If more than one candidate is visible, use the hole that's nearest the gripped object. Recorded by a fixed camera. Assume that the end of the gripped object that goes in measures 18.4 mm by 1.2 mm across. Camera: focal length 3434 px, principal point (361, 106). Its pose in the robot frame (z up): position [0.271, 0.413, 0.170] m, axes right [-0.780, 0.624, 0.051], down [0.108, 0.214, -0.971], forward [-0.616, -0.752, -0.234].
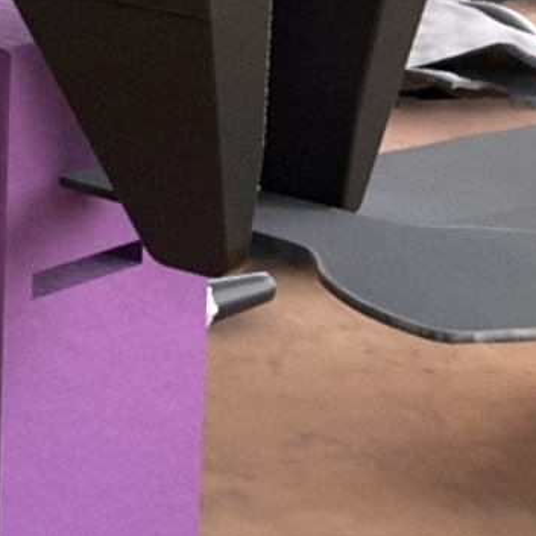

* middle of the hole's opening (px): (88, 268)
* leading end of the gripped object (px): (97, 172)
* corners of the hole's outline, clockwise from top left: (32, 273), (143, 237), (142, 263), (31, 300)
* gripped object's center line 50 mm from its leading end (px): (460, 268)
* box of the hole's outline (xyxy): [31, 237, 143, 300]
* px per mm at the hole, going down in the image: 8.8
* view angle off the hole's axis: 54°
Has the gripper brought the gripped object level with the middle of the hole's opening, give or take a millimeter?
yes
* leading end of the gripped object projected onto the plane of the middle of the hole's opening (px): (92, 171)
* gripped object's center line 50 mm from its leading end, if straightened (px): (469, 258)
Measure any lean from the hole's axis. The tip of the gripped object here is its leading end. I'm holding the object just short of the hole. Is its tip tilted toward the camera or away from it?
Away from the camera.
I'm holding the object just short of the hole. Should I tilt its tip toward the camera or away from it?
Toward the camera.
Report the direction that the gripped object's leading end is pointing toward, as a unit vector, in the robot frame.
[0.27, -0.96, 0.01]
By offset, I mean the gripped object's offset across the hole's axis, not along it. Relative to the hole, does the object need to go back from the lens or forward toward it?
Back from the lens, 3.7 mm.
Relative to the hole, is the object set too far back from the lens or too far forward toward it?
Too far forward toward the lens, 3.7 mm.
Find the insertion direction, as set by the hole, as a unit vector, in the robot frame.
[0.30, -0.95, 0.00]
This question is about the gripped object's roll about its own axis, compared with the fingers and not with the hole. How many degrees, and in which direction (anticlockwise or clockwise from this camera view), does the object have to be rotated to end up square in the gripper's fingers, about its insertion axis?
8°, anticlockwise
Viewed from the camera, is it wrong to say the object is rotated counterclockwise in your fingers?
Yes
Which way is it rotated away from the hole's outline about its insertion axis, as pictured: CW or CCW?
CW
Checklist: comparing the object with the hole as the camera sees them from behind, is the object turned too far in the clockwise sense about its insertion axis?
Yes
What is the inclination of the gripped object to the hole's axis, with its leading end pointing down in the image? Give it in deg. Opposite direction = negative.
-1
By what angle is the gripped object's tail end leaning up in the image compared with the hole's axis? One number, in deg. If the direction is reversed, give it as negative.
-1
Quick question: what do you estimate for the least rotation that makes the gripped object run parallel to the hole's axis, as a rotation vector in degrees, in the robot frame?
[1, 0, 2]
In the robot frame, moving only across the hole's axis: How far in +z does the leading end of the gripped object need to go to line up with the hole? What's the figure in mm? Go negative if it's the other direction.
-11.5
